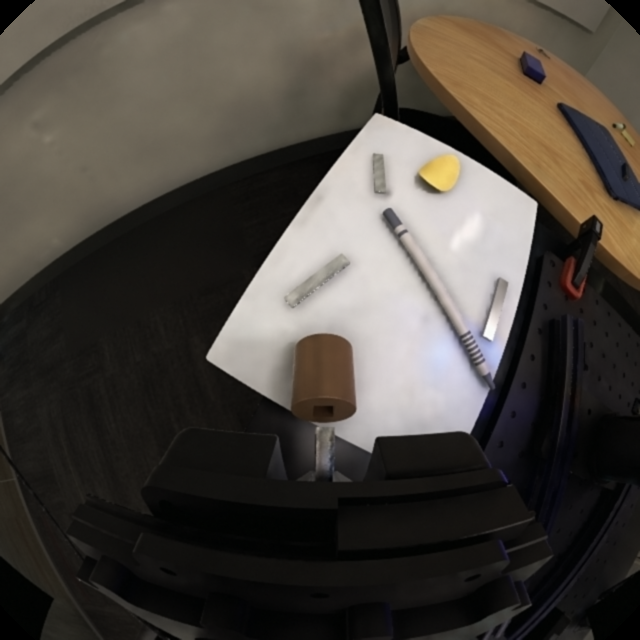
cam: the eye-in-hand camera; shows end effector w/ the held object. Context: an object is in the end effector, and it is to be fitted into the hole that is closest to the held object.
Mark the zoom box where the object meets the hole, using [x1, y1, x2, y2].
[260, 370, 380, 490]
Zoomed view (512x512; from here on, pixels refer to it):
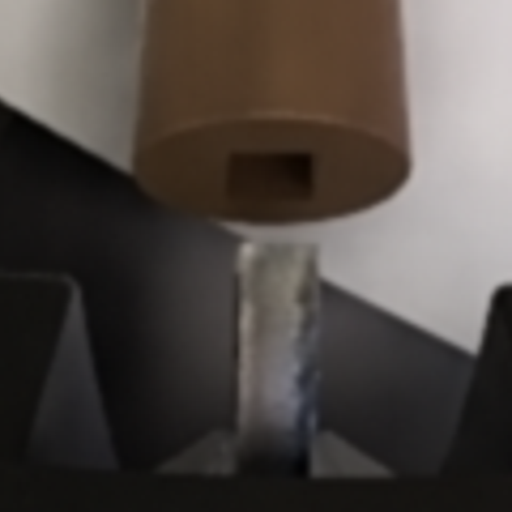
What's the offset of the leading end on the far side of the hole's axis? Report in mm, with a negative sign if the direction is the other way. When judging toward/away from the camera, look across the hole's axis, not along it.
1.7
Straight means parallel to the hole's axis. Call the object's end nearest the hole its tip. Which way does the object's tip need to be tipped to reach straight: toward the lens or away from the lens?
Away from the lens, by 16°.
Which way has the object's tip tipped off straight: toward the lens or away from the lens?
Toward the lens, by 16°.
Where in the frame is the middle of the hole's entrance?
(271, 176)
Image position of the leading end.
(276, 244)
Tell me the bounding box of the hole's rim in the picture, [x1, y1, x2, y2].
[225, 151, 322, 200]
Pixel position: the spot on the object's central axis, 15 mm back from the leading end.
(274, 357)
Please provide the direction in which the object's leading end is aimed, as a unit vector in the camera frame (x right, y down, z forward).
[0.02, -0.91, 0.41]
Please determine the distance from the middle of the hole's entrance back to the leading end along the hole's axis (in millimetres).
9.1
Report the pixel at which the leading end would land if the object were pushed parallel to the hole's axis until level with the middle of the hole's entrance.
(276, 181)
